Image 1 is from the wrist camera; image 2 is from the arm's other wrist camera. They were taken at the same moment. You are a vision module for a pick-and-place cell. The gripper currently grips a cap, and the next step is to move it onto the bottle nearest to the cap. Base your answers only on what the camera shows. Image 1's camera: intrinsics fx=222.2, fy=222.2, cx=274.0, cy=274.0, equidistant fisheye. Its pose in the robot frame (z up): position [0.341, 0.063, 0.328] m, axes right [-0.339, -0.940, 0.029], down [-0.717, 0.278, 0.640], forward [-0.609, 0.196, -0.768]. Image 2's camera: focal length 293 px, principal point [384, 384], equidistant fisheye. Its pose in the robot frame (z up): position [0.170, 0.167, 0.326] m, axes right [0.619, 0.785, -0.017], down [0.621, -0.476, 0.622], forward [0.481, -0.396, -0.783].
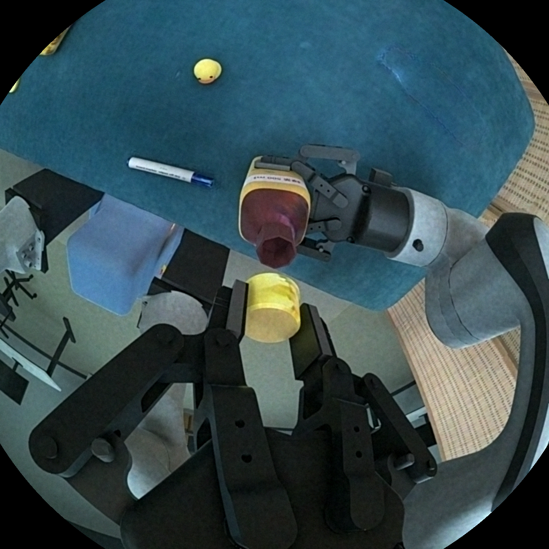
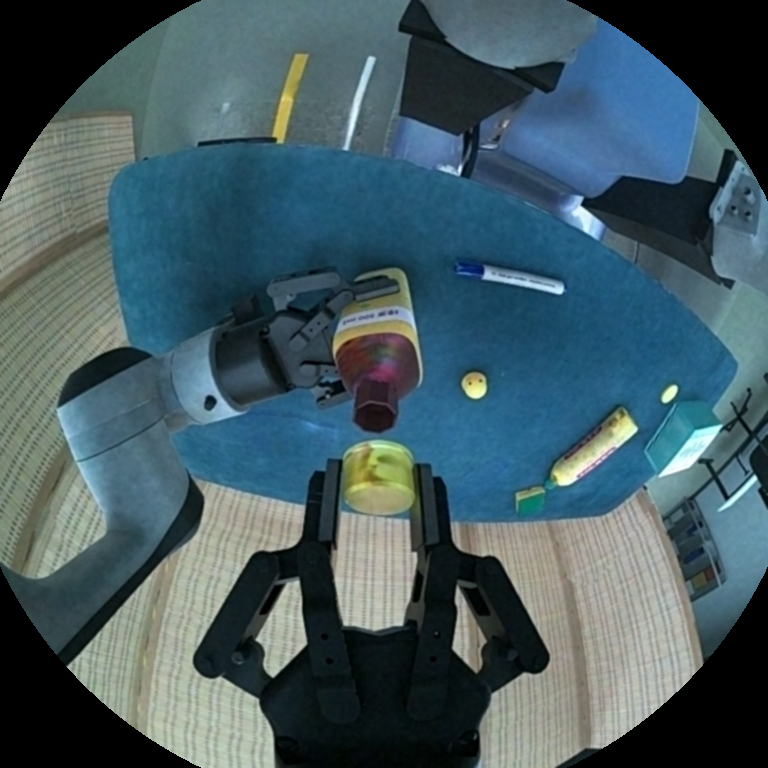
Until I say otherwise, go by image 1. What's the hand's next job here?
Tilt the cap's tail end 2° away from the viewer, pivoting on its leading end. Shift the cap 5.0 mm to the right and 4.8 mm toward the viewer. Then push it straight on.
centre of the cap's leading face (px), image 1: [270, 295]
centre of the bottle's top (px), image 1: [276, 252]
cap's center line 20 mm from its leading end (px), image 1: [269, 323]
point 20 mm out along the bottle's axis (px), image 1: [277, 271]
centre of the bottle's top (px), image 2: [374, 418]
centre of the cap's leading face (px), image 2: [378, 460]
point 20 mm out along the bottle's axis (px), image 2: [373, 444]
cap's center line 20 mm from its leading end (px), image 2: [378, 496]
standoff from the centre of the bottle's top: 34.9 mm
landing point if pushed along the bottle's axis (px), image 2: [379, 410]
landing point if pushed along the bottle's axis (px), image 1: [269, 259]
